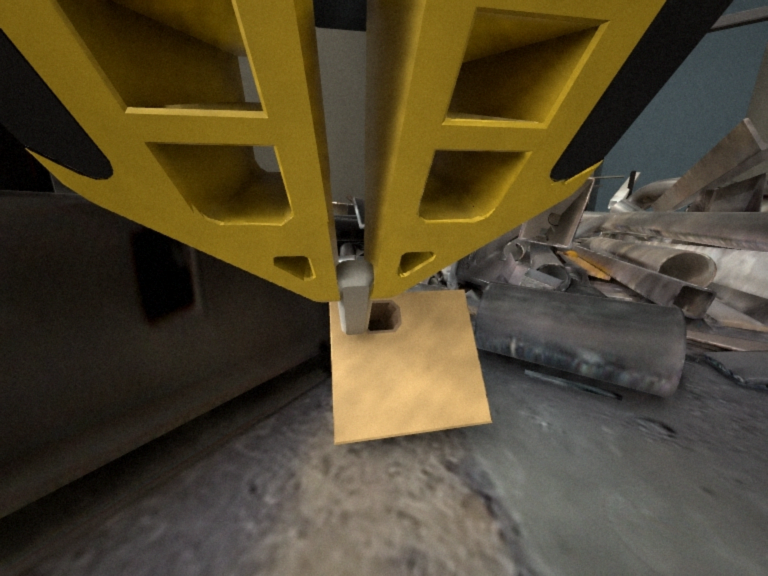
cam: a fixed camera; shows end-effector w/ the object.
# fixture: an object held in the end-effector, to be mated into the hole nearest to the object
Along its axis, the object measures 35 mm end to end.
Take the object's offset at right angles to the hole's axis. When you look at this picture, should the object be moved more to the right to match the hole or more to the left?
right
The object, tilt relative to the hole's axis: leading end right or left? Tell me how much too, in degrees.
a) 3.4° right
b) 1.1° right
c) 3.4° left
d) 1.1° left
a
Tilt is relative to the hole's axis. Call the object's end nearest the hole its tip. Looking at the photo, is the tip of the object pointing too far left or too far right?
It's pointing too far right.
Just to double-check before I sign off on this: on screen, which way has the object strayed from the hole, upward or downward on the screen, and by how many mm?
Downward, 3.5 mm
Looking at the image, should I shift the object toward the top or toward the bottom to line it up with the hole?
Shift it toward the top of the image.
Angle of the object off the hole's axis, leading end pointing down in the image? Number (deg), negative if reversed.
+3.5
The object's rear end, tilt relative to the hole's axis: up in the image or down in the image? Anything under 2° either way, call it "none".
up
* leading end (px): (354, 326)
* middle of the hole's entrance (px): (380, 316)
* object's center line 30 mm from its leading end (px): (354, 281)
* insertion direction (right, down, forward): [-0.16, 0.35, 0.92]
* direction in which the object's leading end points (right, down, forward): [-0.10, 0.41, 0.91]
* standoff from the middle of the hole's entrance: 0.0005 m
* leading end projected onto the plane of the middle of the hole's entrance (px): (354, 327)
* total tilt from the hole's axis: 4.9°
